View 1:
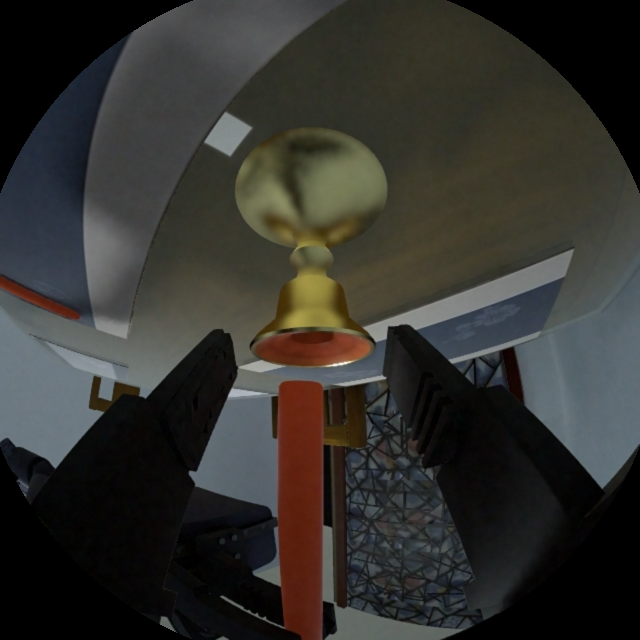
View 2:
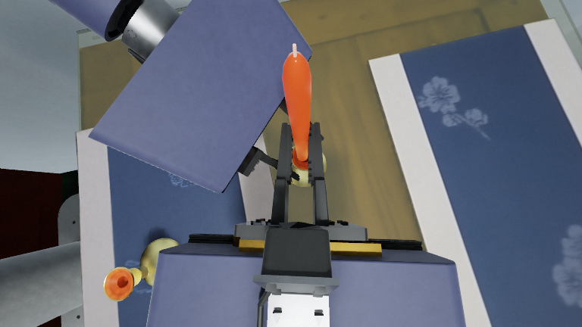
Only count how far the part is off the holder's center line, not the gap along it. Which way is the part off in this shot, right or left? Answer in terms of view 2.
It's off to the left.
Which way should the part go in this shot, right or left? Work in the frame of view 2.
It should go right.
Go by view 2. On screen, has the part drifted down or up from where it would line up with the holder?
Down
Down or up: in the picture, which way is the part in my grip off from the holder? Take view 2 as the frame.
down
